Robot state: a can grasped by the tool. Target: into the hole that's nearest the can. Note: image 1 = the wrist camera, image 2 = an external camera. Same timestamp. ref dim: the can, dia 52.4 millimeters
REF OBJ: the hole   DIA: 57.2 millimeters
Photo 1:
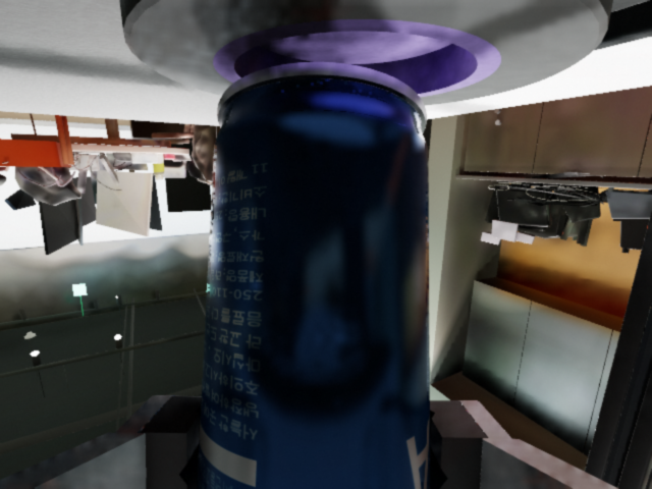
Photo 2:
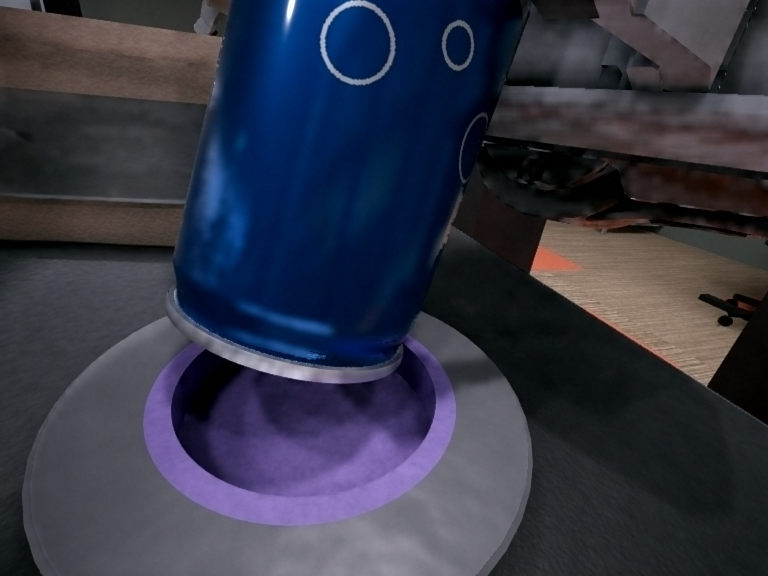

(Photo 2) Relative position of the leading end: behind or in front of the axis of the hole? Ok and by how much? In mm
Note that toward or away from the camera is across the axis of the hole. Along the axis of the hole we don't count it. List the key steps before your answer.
Photo 2: leading end at [293, 324], hole at [313, 379]
Photo 1: leading end at [322, 124], hole at [352, 76]
Let g be the gap along the axis, d the offset away from photo 2's camera, and s the offset to the right in photo 2
s ≈ -4.8 mm
In photo 2 it looks 12.2 mm out along the axis: 0.76 g + 0.64 d + 0.02 s = 12.2
In photo 1 it looks 11.0 mm out along the axis: 0.97 g - 0.16 d - 0.18 s = 11.0
Solving: g = 11.4 mm, d = 5.7 mm
=> 5.7 mm behind
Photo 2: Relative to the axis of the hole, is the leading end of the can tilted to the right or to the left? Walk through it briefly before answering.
Leading end at [293, 324]
50 mm back along its center line: [360, 100]
If it were straight, that would be at [297, 73]
The difference has a component of 67.0 px to the right
At about 5.43 px/mm, that's 67.0 / 5.43 = 12.3 mm
Its tail end leans asin(12.3 / 50) = 14° that way, so its leading end points to the left
=> left
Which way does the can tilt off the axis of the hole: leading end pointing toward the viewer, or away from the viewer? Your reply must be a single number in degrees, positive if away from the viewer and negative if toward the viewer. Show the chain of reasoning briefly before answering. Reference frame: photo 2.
If it were straight, the can would be seen about 58° from end-on
It's seen about 70° from end-on
Its tail end leans 70 - 58 = 12° away from the viewer, so its leading end points toward the viewer
=> -12
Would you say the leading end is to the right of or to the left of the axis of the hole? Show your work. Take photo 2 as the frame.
Leading end at [293, 324], hole at [313, 379]
Gap along the axis ≈ 11.3 mm
Pushed straight in, it lands at [293, 363]
Its miss has a component of 20.7 px to the left
Scale that way ≈ 4.32 px/mm
Offset = 20.7 / 4.32 = 4.8 mm
=> left
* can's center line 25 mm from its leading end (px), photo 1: [320, 219]
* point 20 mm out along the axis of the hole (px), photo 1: [350, 159]
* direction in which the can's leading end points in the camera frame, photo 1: [0.02, -1.00, 0.08]
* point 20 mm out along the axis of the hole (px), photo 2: [316, 303]
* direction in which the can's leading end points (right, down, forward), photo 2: [-0.32, 0.93, 0.18]
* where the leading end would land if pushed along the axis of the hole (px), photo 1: [322, 76]
